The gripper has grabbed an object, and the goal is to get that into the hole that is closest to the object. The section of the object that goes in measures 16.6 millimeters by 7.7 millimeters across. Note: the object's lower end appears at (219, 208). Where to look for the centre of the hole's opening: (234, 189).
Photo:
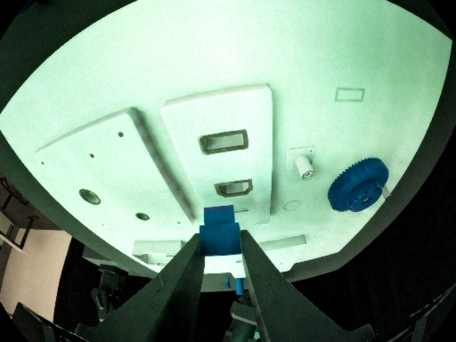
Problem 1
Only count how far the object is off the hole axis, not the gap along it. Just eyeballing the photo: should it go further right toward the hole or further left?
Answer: It should go further right.

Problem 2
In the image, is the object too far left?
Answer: Yes

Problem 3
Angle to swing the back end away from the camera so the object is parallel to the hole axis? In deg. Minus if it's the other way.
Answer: -16

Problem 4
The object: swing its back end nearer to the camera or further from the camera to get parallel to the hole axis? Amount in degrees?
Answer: nearer, 16°

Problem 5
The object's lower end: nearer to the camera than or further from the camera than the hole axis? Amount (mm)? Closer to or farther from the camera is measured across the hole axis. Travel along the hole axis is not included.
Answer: nearer, 3.6 mm

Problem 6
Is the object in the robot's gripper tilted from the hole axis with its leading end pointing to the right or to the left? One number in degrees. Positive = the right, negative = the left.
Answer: -1

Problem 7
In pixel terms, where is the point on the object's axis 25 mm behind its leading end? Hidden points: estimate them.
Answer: (222, 252)

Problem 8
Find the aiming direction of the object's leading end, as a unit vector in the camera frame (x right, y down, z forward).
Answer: [-0.07, -0.87, 0.48]

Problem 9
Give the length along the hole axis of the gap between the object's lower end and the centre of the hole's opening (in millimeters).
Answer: 16.1 mm

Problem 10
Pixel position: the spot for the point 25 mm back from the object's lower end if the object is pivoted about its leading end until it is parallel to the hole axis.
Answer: (220, 249)

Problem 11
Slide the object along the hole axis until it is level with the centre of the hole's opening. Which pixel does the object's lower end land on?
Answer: (219, 186)
